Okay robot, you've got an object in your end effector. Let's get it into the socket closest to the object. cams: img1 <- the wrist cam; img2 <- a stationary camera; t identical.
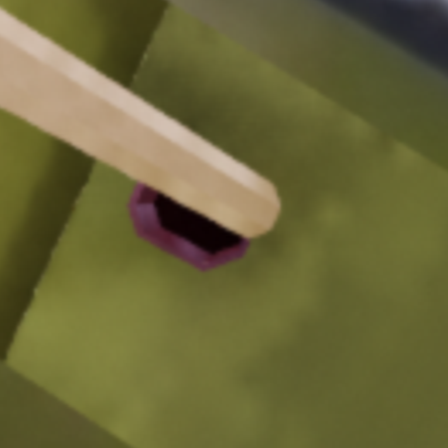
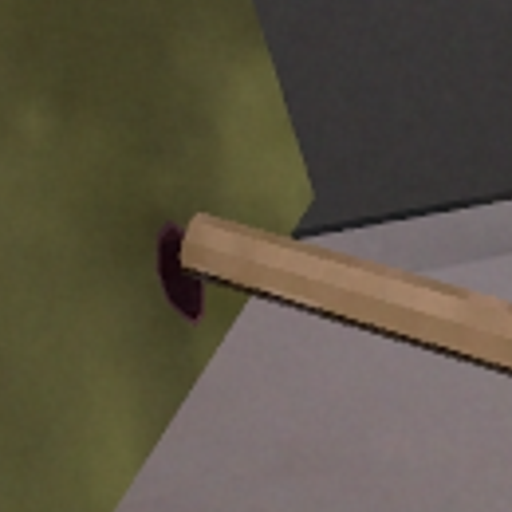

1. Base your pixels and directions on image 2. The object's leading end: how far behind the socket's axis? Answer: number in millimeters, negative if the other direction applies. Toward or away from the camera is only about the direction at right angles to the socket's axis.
-2.9
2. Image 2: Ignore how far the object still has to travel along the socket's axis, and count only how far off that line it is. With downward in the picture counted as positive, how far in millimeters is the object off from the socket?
-2.4 mm
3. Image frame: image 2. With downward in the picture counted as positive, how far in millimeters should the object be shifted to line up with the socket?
+2.4 mm
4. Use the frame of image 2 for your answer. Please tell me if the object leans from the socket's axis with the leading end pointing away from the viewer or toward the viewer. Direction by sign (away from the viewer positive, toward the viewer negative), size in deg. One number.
-8
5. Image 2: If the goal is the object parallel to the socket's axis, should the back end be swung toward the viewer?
Yes
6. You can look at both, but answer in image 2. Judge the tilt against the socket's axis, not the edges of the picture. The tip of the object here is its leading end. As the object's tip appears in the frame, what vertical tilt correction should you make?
Tip tilted down
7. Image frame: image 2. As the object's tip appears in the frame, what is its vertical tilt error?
Tip tilted up
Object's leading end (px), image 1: (246, 204)
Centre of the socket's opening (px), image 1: (195, 207)
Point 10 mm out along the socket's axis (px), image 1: (187, 208)
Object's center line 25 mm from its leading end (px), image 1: (69, 101)
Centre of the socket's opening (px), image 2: (180, 276)
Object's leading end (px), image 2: (187, 244)
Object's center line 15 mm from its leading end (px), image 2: (363, 297)
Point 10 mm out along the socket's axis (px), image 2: (292, 254)
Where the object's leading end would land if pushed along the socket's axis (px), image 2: (160, 250)
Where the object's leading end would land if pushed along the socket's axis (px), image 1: (246, 204)
